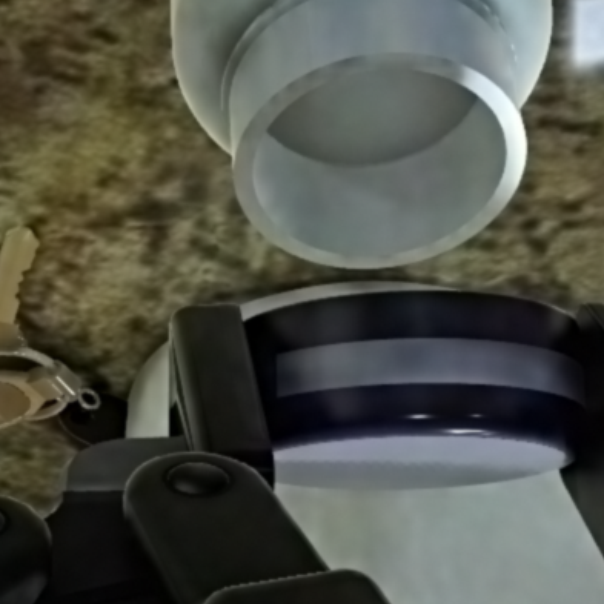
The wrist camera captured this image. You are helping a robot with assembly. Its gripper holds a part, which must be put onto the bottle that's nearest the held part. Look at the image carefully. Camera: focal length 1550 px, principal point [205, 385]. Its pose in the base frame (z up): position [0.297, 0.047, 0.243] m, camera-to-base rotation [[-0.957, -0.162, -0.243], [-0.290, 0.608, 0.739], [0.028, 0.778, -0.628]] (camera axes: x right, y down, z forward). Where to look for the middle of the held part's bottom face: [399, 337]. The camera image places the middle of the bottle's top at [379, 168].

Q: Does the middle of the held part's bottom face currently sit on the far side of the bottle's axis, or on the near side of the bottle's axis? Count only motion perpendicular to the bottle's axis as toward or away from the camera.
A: far side

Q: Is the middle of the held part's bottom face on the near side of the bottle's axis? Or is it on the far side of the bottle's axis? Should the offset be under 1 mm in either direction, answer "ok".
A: far side

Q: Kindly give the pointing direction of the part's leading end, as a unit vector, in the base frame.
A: [0.11, -0.43, -0.90]

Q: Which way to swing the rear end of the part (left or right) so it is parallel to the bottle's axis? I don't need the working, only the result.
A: right

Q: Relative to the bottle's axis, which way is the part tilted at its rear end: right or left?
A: left

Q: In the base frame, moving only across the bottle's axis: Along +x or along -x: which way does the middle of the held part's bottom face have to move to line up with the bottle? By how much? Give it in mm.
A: 0.5 mm +x

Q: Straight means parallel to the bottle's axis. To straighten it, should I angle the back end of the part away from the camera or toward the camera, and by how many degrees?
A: Toward the camera, 25.8 degrees

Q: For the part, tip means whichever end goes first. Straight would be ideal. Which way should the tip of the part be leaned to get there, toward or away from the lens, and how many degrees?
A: Away from the lens, 25.8°

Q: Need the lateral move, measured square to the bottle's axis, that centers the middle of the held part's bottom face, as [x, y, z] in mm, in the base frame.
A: [0.5, -1.9, 0.0]

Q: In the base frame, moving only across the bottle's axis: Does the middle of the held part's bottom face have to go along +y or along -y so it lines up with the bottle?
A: -y
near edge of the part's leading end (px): [382, 289]
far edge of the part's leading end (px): [412, 375]
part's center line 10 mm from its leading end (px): [402, 423]
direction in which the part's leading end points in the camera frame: [-0.01, -0.98, 0.22]
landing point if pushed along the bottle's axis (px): [377, 180]
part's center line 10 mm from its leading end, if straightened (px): [408, 406]
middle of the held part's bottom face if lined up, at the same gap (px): [401, 325]
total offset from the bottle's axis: 2.0 mm
